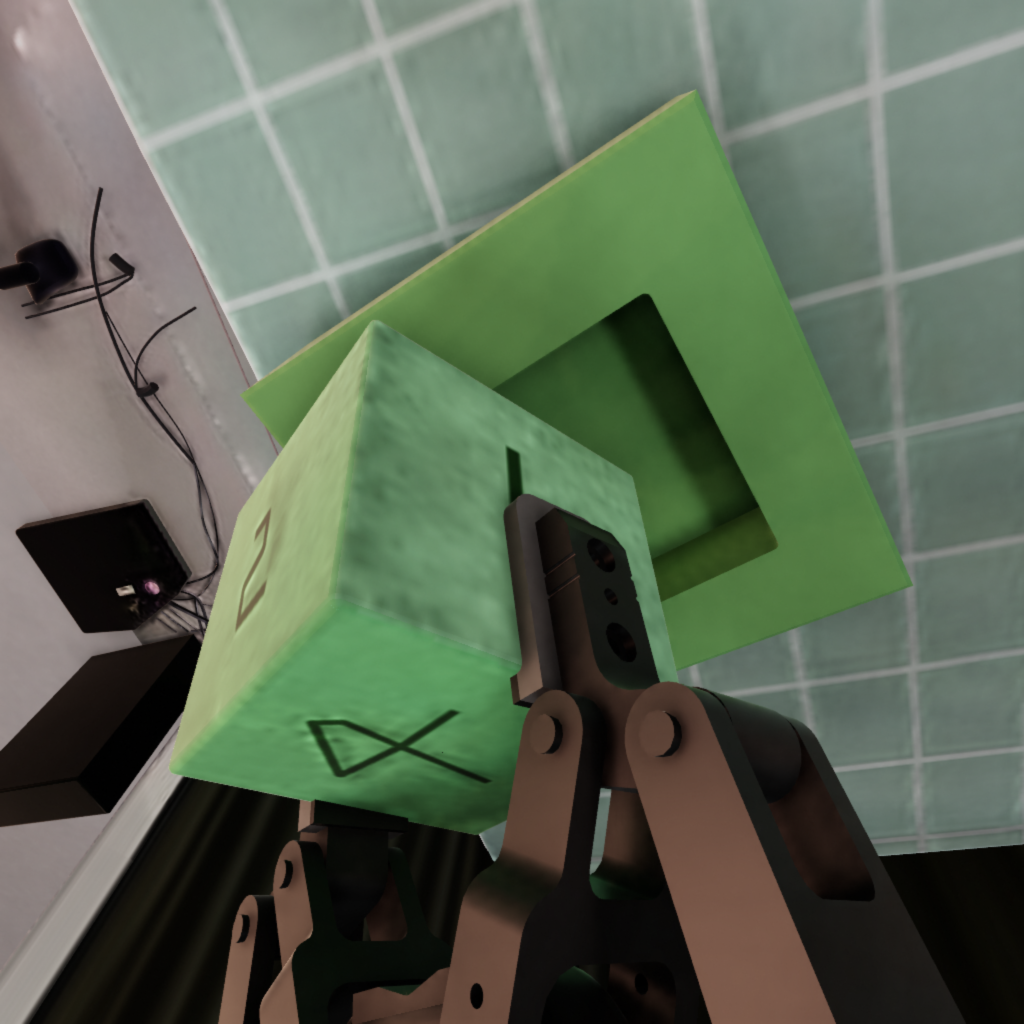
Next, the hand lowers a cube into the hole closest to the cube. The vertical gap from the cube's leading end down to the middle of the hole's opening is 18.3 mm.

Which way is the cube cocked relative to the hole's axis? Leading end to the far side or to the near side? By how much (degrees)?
18 degrees to the near side
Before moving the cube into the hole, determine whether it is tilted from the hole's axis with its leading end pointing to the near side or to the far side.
near side
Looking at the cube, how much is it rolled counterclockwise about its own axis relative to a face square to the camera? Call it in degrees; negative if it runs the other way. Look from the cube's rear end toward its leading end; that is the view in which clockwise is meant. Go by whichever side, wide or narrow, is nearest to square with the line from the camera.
-34
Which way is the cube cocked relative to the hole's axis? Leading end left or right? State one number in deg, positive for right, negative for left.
-13
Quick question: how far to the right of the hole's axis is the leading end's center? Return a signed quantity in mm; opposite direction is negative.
-38.2
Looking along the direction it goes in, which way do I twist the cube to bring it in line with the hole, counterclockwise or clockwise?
Twist it 17° clockwise.
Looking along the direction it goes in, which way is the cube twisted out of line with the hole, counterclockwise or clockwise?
It's twisted 17° counterclockwise out of line.
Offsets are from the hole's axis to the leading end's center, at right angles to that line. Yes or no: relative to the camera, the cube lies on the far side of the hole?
No
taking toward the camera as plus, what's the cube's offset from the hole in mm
+0.8 mm
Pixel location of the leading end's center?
[435, 494]
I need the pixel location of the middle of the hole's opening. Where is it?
[591, 499]
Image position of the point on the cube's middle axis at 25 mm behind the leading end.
[432, 580]
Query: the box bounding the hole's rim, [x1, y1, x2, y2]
[393, 291, 785, 652]
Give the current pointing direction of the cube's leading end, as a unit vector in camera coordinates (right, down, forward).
[-0.05, -0.75, 0.66]
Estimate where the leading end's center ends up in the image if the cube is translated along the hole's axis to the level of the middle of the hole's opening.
[450, 462]
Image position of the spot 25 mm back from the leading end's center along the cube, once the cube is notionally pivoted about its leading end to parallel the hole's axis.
[409, 550]
